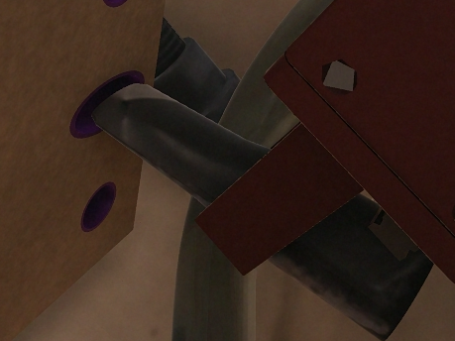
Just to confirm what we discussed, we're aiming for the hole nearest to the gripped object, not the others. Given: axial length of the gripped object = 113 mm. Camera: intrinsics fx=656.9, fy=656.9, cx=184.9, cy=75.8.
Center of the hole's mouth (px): (109, 103)
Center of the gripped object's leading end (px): (116, 99)
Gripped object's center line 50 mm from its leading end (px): (233, 175)
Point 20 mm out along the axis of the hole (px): (155, 126)
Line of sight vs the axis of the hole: 61°
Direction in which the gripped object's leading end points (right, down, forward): [-0.81, -0.49, 0.33]
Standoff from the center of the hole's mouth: 2.7 mm
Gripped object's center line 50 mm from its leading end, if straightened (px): (238, 161)
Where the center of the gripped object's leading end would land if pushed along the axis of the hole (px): (110, 96)
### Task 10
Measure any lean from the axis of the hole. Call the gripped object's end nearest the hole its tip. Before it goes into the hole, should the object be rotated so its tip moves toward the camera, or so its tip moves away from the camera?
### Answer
It should be rotated so its tip moves away from the camera.
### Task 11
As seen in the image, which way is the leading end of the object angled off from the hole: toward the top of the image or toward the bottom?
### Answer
top
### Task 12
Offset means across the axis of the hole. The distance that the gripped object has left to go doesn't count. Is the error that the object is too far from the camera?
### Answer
No
